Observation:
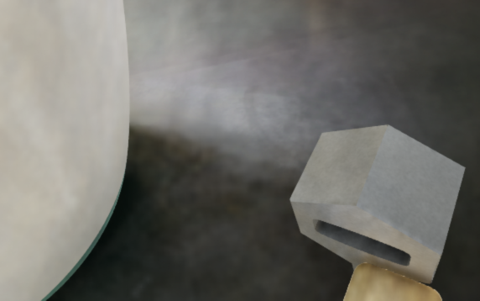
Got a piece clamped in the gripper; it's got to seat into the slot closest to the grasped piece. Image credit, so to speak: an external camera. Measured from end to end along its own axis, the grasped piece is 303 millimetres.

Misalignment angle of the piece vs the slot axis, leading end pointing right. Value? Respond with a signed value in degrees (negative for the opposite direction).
-1

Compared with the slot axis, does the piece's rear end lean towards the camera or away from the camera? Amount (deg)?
Away, 1°

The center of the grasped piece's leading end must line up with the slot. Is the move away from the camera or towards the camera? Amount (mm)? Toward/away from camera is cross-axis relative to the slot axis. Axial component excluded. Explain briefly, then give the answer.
Leading end at [398, 276], slot at [358, 241]
Gap along the axis ≈ 1.0 mm
Pushed straight in, it lands at [399, 274]
Its miss has a component of 13.7 px away from the camera
Scale that way ≈ 1.1 px/mm
Offset = 13.7 / 1.1 = 12.5 mm
Answer: Towards, 12.5 mm
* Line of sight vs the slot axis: 69°
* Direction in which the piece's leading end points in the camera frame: [0.48, -0.77, 0.42]
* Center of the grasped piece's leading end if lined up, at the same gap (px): [357, 244]
